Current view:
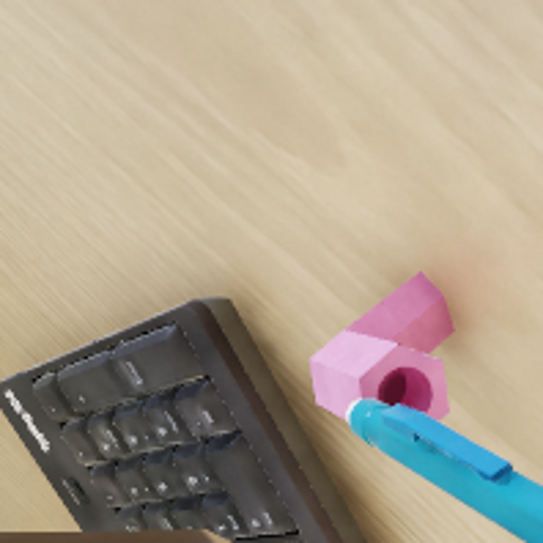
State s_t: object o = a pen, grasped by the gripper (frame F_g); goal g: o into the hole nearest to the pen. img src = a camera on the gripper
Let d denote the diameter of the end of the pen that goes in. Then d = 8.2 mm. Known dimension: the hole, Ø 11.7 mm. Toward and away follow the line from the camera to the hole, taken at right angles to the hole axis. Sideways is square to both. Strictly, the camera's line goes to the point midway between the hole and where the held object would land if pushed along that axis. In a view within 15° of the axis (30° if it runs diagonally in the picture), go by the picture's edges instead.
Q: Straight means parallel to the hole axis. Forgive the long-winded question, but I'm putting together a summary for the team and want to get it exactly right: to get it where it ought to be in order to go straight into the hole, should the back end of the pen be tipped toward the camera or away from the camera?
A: Toward

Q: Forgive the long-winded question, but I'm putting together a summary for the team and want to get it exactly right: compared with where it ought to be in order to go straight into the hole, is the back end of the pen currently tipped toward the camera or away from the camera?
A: Away

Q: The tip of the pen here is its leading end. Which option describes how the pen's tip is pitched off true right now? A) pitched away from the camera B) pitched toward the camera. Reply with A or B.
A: B

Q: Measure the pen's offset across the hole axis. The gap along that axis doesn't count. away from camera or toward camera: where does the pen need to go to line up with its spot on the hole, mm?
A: away from camera, 8 mm

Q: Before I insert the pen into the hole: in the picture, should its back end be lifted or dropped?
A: Lifted

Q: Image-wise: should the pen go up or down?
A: Up

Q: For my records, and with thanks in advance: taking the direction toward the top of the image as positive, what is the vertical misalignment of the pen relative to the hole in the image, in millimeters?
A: -7 mm

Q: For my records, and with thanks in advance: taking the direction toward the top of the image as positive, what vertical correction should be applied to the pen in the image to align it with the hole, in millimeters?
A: +7 mm
